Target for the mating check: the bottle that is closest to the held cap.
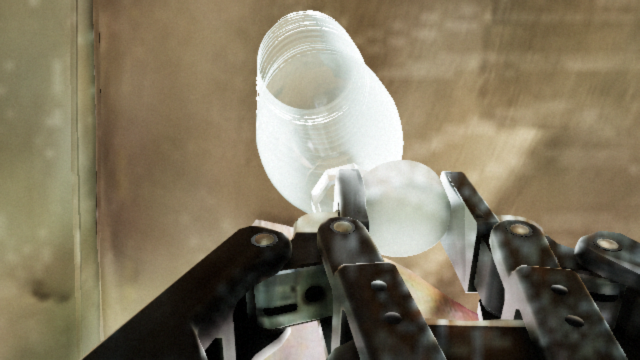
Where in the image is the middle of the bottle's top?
(350, 207)
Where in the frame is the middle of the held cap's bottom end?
(397, 199)
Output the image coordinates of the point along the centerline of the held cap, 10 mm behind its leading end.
(402, 217)
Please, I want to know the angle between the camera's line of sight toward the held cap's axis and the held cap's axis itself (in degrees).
35
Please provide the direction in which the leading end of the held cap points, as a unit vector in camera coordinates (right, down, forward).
[-0.03, -0.53, 0.85]
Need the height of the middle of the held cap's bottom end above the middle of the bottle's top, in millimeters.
6.1
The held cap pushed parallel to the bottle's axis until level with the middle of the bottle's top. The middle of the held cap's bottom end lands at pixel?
(393, 190)
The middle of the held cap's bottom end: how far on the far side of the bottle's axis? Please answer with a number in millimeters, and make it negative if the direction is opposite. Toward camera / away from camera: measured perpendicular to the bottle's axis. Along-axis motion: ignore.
-0.5
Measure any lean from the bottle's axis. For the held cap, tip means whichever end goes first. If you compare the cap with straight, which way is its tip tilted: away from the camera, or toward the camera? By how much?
Toward the camera, 3 degrees
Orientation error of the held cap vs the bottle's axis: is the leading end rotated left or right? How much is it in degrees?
5° right
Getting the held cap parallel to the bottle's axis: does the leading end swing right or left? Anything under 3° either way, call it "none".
left
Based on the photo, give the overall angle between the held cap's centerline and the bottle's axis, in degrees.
6
